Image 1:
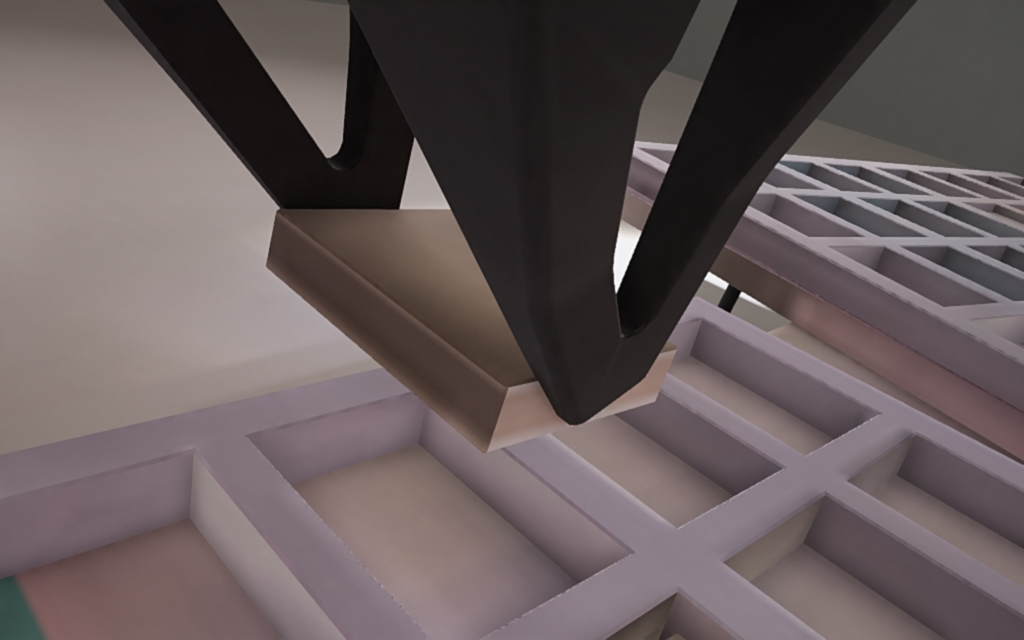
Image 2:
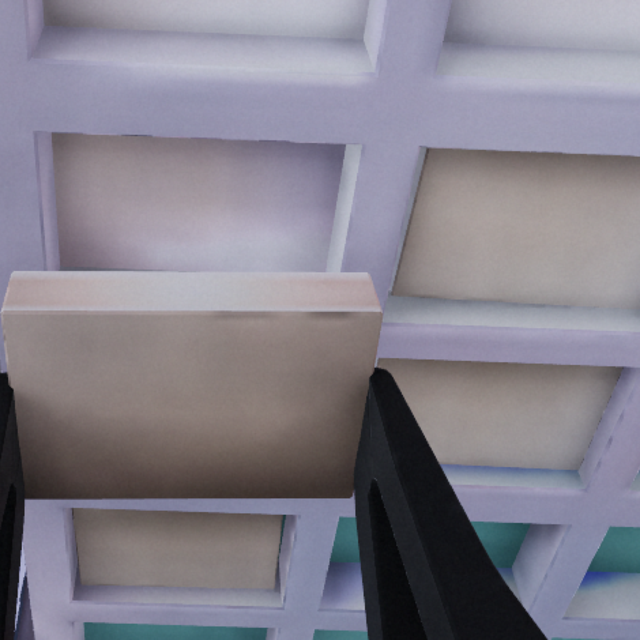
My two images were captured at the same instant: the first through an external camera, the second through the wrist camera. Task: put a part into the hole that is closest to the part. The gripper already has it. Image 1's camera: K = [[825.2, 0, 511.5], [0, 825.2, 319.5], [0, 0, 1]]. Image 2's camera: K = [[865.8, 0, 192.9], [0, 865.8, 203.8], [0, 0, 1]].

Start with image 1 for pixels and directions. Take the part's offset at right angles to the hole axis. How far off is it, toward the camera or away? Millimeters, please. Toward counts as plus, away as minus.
+1.5 mm
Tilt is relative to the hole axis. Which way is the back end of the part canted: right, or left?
It's canted right.
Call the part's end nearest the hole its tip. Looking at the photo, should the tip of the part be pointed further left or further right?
It should be pointed further right.
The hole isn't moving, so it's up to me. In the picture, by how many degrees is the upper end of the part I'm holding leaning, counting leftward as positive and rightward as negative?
-5°
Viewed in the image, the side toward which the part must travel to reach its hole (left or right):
Right
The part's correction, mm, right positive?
1.9 mm
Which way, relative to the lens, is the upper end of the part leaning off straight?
Away from the lens
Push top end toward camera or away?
toward
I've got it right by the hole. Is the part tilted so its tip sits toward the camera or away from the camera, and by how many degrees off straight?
Tip toward the camera, 2°
